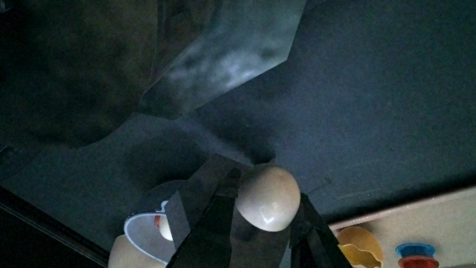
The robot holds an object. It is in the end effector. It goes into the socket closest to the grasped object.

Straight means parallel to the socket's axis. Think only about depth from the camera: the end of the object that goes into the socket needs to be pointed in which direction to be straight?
Toward the camera

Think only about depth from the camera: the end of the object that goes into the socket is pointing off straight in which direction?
Away from the camera

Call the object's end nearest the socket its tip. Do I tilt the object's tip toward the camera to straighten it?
Yes.

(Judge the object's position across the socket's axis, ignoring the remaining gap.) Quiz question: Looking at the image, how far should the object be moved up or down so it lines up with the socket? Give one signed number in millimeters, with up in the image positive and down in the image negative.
+4 mm

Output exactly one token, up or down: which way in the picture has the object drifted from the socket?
down

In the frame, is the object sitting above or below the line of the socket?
Below

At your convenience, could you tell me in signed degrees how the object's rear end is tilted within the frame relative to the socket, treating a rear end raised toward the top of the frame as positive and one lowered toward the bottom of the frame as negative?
+13°

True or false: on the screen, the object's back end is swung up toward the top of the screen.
True

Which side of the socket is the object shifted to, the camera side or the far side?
The far side, 3 mm.

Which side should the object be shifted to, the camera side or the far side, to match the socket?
The camera side, 3 mm.

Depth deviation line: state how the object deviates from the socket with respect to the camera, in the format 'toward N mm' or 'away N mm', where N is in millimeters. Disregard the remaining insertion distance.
away 3 mm
